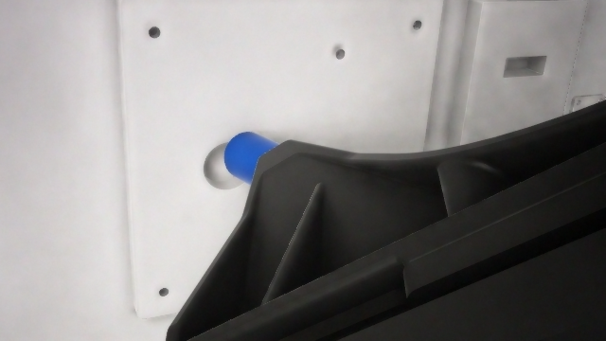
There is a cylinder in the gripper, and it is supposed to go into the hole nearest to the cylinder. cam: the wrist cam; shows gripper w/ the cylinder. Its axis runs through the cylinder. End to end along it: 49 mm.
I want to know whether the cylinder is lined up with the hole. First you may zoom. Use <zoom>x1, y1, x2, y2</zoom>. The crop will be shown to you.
<zoom>150, 70, 300, 220</zoom>
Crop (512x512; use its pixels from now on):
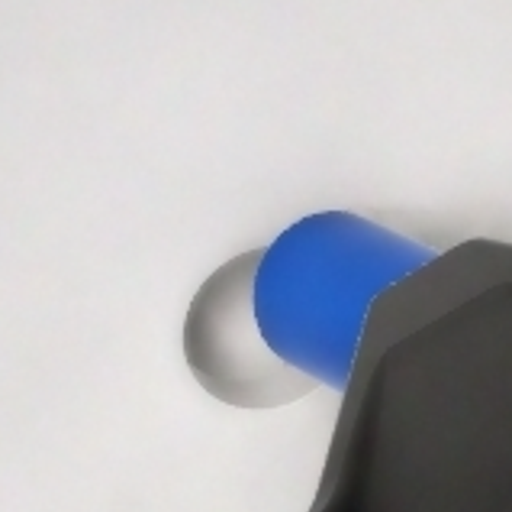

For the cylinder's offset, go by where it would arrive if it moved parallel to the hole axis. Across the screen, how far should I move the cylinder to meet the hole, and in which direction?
5.2 mm to the left

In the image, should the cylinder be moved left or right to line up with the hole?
Left

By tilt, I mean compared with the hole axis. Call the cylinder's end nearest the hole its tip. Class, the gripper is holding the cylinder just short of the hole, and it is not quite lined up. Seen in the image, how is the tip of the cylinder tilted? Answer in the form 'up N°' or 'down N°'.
down 7°

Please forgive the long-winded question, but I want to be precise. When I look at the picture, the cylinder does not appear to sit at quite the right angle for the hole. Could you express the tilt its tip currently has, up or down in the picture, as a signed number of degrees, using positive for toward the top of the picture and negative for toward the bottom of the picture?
-7°

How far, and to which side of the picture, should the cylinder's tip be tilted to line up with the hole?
8° to the right

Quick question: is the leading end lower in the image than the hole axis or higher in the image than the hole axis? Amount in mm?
Higher, 4.3 mm

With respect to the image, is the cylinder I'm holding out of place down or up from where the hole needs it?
up

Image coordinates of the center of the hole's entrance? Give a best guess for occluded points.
(269, 329)

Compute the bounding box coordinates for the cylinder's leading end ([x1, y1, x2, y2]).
[250, 210, 398, 369]

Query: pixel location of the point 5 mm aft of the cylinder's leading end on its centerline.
(348, 302)

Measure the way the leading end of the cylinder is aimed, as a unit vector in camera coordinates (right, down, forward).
[-0.51, -0.24, 0.83]

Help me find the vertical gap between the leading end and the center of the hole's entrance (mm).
2.4 mm

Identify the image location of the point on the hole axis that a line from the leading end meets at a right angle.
(276, 339)

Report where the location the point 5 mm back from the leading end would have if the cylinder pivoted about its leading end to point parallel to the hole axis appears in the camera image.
(342, 309)

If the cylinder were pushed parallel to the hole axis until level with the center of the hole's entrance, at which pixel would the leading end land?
(318, 281)
